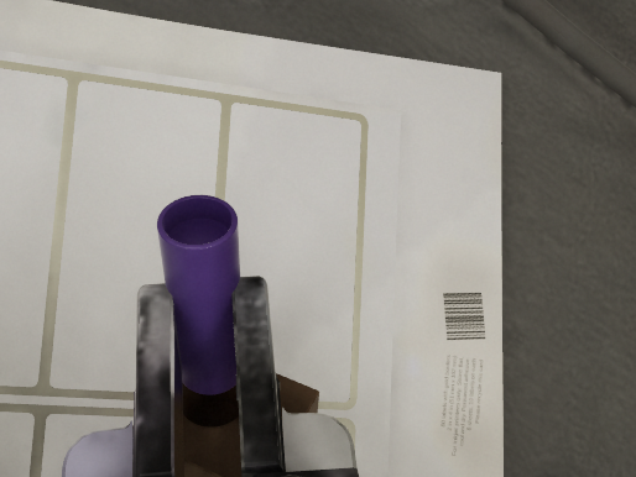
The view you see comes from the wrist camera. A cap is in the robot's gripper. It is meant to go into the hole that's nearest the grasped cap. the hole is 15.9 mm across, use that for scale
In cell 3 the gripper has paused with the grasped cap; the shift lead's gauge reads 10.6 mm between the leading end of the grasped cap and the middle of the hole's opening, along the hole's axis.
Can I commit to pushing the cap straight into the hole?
Not yet. Move the cap 0.6 mm to the near side. Then slide it straight in.

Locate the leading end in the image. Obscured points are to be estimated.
(211, 367)

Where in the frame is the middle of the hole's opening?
(212, 397)

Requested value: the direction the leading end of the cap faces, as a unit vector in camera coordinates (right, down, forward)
[0.01, 0.68, 0.73]

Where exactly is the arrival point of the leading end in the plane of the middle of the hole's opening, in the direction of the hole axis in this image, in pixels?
(213, 394)

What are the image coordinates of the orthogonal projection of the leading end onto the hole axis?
(210, 370)

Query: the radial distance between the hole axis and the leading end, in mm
0.6 mm
